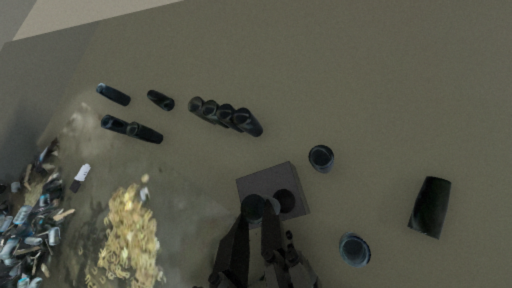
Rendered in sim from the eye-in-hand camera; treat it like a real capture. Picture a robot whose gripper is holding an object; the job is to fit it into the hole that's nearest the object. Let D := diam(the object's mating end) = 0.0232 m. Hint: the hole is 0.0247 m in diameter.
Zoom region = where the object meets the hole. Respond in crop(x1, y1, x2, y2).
crop(230, 150, 330, 250)
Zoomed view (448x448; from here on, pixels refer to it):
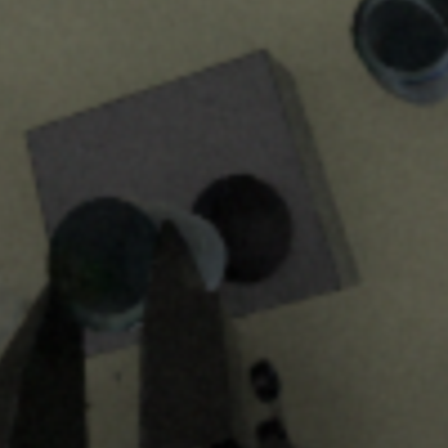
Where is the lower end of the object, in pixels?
(186, 256)
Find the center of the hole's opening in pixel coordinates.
(239, 228)
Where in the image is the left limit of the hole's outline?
(188, 228)
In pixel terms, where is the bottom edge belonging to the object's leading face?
(188, 299)
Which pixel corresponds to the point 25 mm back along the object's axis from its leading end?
(152, 259)
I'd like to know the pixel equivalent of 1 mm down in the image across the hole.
4.5
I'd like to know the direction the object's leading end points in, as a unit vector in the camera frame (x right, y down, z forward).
[0.35, 0.25, 0.90]
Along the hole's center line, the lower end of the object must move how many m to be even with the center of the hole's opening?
Unclear when looking along the axis: probably 0.000 to 0.020 m. A side view would help.
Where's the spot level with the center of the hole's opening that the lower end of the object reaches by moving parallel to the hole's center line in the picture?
(189, 256)
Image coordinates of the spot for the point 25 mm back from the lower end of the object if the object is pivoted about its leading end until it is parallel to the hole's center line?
(152, 257)
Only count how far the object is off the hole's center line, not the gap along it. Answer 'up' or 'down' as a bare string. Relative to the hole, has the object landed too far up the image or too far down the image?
down
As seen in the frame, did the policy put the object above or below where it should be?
Below
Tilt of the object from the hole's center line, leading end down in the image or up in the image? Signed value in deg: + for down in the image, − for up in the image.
-1.0
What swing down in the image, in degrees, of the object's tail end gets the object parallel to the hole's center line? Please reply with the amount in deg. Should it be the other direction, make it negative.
-1.0
